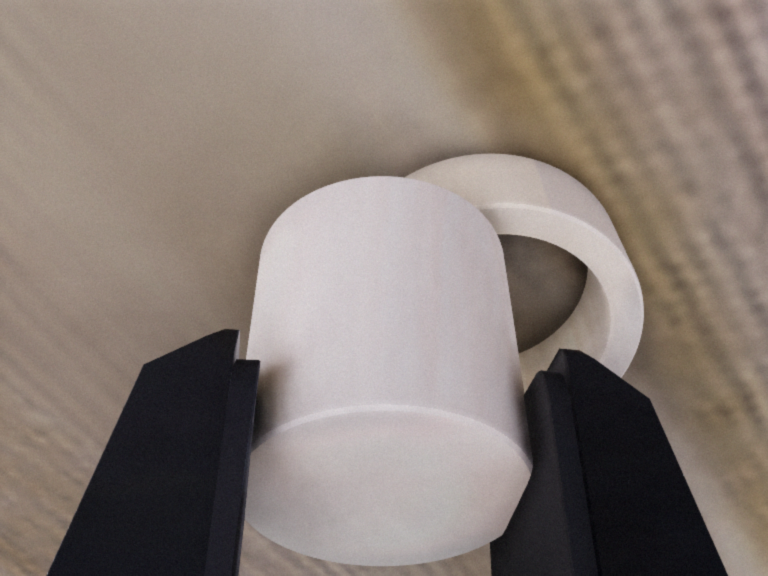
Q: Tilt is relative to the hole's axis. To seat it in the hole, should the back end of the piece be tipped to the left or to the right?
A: right
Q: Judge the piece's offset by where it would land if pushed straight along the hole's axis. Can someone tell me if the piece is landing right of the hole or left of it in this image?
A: It's landing left of it.
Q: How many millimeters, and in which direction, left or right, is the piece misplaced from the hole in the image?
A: 13 mm, left
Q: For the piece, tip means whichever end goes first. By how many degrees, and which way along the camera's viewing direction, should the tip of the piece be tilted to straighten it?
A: 11° away from the camera
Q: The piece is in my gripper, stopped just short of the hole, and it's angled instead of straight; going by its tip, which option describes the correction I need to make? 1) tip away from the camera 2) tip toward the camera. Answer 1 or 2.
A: 1
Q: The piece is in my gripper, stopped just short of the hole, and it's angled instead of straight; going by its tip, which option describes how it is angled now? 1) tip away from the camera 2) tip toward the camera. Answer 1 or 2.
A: 2
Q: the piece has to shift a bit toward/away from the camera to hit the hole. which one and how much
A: away, 17 mm
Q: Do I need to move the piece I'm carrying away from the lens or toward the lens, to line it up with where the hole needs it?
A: I need to move it away from the lens.
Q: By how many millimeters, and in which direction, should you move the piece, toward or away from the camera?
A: 17 mm away from the camera
